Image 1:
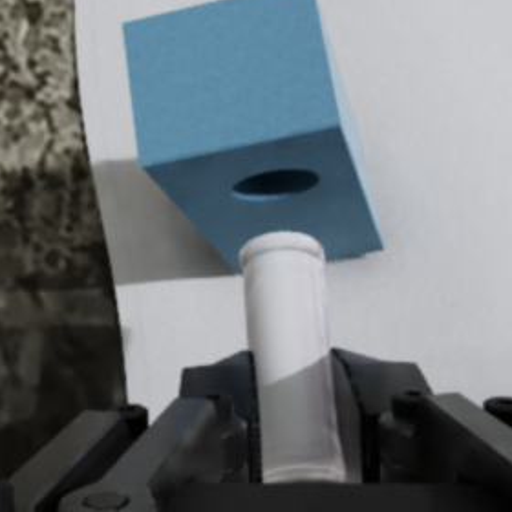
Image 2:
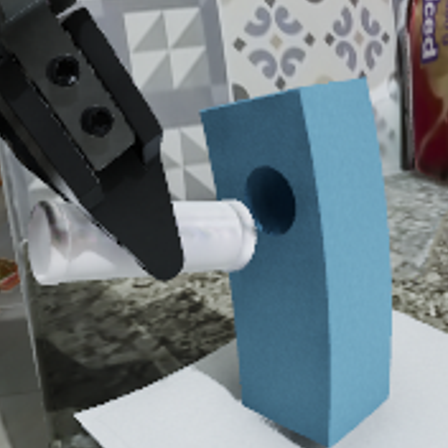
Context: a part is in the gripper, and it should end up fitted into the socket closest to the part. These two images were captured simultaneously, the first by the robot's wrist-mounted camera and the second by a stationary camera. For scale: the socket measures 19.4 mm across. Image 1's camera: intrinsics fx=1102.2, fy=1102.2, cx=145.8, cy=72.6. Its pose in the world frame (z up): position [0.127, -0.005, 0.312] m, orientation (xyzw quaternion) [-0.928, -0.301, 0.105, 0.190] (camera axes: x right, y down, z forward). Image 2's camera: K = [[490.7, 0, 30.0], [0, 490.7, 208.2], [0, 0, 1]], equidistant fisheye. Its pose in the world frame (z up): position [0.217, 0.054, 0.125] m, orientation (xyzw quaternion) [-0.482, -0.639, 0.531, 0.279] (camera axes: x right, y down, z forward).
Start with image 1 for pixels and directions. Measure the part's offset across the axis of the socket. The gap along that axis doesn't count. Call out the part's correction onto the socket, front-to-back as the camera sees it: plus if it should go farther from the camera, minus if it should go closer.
-6.2 mm

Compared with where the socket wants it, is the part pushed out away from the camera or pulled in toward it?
Pushed out

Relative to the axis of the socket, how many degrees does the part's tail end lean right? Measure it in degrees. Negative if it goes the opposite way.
-4.0

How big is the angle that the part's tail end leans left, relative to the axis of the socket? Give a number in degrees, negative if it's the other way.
4.0

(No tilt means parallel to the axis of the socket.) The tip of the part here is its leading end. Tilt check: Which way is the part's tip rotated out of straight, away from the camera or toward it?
The tip is rotated 13.2° away from the camera.

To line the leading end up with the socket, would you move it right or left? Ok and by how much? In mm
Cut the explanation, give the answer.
1.2 mm right
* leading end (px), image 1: (280, 251)
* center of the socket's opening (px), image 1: (275, 185)
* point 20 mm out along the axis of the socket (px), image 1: (290, 274)
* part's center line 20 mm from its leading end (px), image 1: (288, 337)
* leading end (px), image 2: (234, 235)
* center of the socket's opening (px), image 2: (269, 201)
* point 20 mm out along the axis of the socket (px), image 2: (215, 220)
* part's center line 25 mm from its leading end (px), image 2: (152, 238)
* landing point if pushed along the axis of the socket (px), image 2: (267, 222)
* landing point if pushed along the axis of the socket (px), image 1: (271, 194)
